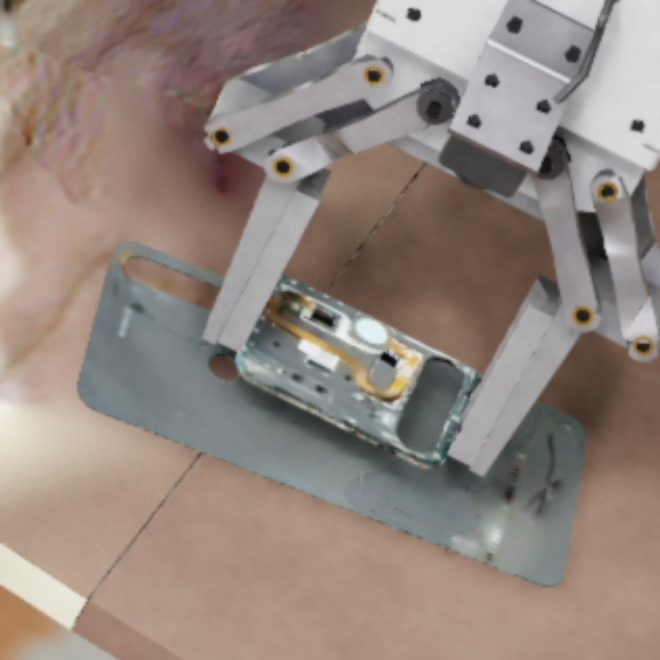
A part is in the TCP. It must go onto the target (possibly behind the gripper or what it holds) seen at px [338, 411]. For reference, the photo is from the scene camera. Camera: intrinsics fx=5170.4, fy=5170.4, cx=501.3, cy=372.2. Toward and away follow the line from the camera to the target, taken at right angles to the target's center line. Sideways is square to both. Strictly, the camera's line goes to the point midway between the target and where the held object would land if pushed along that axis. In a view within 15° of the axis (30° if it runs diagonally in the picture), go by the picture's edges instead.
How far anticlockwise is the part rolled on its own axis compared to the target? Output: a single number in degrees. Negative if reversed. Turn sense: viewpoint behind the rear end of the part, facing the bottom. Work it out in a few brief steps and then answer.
Across its bottom, its midline runs from (250, 321) to (460, 425)
Matched to the target, that would run from (247, 332) to (463, 415)
So it's rolled about 8° clockwise
Answer: -8
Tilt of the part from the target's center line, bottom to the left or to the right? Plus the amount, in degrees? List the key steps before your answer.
Bottom at (355, 373)
10 mm back along its center line: (368, 352)
If it were straight, that would be at (368, 352)
The difference has a component of 0.7 px to the left
At about 3.43 px/mm, that's 0.7 / 3.43 = 0.2 mm
Its rear end leans asin(0.2 / 10) = 1° that way, so its bottom points to the right
Answer: 1° right
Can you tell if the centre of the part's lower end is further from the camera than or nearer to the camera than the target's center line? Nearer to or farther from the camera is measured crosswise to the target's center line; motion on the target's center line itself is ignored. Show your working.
Bottom at (355, 373), target at (338, 411)
Gap along the axis ≈ 12.9 mm
Pushed straight on, it lands at (339, 400)
Its miss has a component of 10.1 px further from the camera
Scale that way ≈ 2.38 px/mm
Offset = 10.1 / 2.38 = 4.2 mm
Answer: further
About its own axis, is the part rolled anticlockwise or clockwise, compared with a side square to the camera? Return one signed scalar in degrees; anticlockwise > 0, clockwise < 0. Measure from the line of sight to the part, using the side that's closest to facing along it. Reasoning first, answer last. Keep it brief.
Across its bottom, its midline runs from (250, 321) to (460, 425)
Square to the camera, that would run from (253, 315) to (457, 432)
So it's rolled about 5° anticlockwise
Answer: 5
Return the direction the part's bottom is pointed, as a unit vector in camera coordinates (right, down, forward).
[-0.39, 0.64, 0.67]
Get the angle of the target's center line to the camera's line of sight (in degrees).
46
